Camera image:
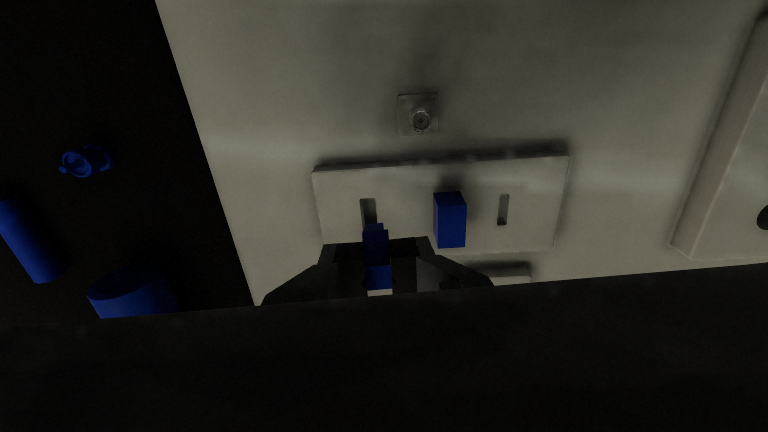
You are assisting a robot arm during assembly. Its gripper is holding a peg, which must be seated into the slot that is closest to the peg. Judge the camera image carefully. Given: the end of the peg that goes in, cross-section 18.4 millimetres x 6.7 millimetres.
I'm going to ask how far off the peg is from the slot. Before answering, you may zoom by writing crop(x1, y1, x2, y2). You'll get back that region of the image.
crop(290, 130, 450, 290)
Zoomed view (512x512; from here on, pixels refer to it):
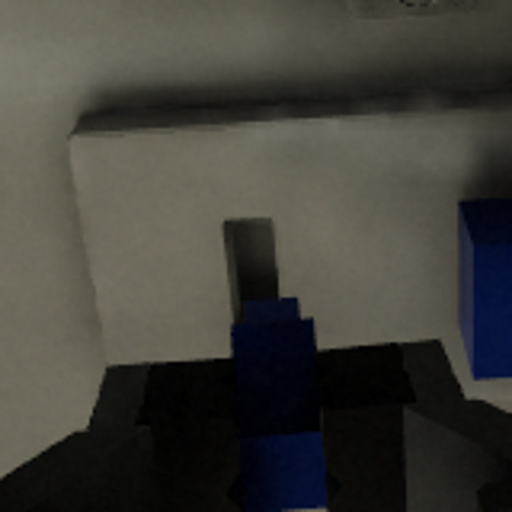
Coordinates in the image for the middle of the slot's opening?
(253, 277)
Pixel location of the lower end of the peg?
(278, 363)
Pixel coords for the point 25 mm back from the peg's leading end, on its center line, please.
(283, 472)
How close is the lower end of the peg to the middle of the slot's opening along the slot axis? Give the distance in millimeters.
25.3 mm
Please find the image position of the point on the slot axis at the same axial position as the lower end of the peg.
(242, 365)
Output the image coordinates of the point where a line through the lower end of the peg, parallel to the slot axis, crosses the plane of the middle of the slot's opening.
(283, 275)
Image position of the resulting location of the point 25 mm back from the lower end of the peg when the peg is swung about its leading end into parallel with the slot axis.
(270, 485)
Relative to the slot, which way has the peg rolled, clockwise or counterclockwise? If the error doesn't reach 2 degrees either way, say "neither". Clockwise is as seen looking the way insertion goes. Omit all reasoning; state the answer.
neither
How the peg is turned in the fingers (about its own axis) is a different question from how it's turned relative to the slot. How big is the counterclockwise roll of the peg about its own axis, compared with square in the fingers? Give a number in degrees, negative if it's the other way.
0
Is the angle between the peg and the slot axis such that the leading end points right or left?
left
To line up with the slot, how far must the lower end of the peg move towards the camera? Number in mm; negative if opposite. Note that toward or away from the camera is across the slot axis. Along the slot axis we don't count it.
-0.8
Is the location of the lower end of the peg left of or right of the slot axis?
right
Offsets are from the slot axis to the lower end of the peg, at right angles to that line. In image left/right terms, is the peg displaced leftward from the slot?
No
